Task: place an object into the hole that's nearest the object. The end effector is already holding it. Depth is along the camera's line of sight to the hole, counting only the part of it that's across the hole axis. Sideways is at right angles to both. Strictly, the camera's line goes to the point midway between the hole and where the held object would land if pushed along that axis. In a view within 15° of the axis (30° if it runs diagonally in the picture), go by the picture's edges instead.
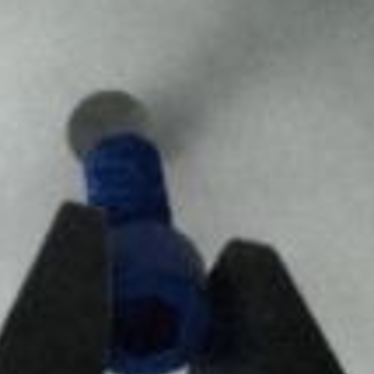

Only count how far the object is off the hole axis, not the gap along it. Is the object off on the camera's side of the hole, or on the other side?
the other side
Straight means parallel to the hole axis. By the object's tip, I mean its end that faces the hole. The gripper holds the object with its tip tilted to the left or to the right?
The tip is tilted to the right.
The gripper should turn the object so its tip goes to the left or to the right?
So the tip goes to the left.
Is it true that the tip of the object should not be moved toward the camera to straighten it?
Yes
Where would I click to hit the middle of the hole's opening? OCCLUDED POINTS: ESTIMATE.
(110, 131)
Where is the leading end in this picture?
(122, 164)
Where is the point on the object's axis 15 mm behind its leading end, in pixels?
(133, 242)
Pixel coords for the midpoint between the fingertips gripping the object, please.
(136, 253)
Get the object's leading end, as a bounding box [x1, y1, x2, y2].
[83, 130, 160, 196]
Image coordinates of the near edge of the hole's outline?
(95, 93)
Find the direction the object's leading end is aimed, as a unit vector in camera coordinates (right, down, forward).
[-0.06, -0.57, 0.82]
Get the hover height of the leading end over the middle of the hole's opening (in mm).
2.0
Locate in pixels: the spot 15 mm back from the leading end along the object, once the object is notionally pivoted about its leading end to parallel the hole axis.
(141, 213)
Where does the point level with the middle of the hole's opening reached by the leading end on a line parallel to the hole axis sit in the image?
(119, 158)
